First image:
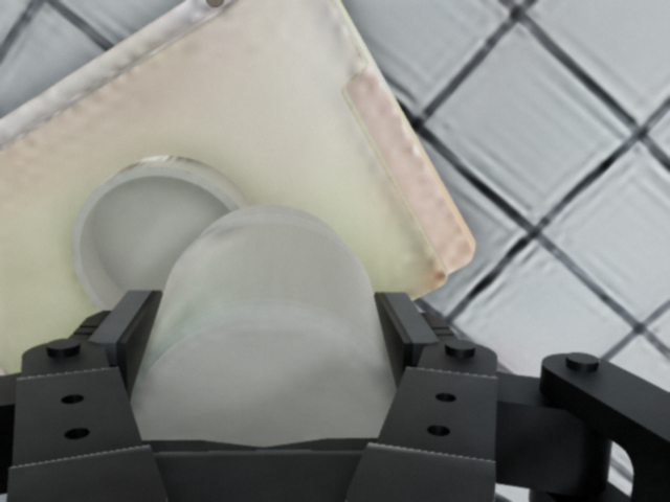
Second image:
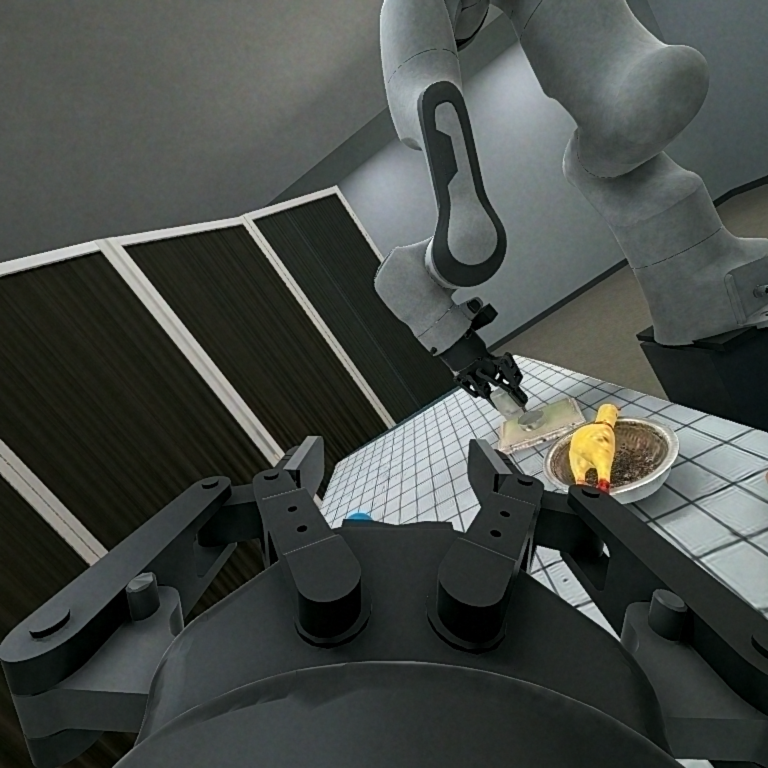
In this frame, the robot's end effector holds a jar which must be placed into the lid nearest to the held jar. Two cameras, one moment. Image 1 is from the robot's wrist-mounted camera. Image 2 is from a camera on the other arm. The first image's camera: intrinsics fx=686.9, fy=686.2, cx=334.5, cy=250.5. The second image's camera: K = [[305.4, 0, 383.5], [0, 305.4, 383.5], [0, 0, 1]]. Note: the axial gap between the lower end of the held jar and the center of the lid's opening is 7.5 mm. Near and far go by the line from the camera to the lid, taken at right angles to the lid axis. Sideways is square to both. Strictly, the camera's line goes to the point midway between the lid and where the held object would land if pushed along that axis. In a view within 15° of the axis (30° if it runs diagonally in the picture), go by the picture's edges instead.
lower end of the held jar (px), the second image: (516, 414)
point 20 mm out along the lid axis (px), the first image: (144, 289)
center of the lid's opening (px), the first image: (164, 257)
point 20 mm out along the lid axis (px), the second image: (524, 408)
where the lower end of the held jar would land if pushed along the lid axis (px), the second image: (518, 417)
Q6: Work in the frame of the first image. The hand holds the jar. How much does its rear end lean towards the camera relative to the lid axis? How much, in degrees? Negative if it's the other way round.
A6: -3
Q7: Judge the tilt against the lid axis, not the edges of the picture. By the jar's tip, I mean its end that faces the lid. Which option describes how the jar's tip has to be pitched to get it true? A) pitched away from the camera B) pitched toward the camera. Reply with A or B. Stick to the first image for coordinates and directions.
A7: A
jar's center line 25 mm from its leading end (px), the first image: (268, 339)
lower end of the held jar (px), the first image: (270, 283)
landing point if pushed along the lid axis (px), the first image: (273, 271)
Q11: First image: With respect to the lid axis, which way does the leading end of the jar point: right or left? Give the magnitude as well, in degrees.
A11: 5° left
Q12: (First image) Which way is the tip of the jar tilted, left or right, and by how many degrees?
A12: Left, 5 degrees
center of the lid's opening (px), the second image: (530, 417)
